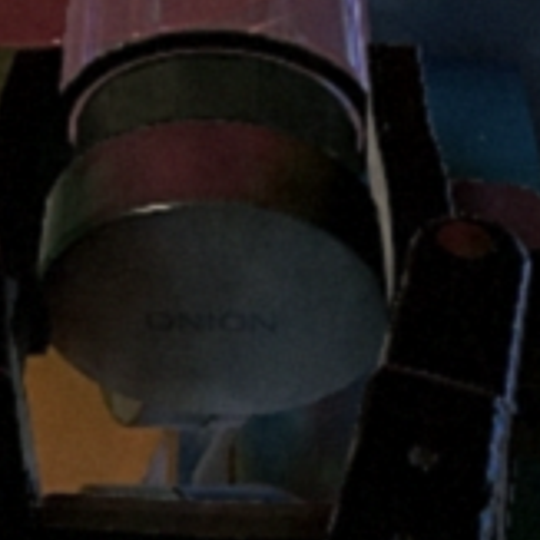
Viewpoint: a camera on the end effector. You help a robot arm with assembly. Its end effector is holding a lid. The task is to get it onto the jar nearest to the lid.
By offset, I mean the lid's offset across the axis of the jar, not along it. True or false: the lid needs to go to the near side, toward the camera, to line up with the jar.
True
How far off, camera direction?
3.1 mm too far from the camera.
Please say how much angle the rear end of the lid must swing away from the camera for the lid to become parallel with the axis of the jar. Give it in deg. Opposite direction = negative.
+7
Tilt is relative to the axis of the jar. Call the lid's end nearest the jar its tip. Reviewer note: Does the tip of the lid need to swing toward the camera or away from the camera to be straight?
The tip needs to swing 7° toward the camera.
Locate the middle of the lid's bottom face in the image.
(211, 235)
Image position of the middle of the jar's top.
(212, 201)
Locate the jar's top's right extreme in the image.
(361, 206)
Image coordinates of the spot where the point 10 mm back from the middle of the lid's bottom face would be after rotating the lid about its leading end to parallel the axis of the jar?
(210, 306)
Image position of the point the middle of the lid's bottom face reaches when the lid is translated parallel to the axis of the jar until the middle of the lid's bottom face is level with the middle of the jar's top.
(211, 214)
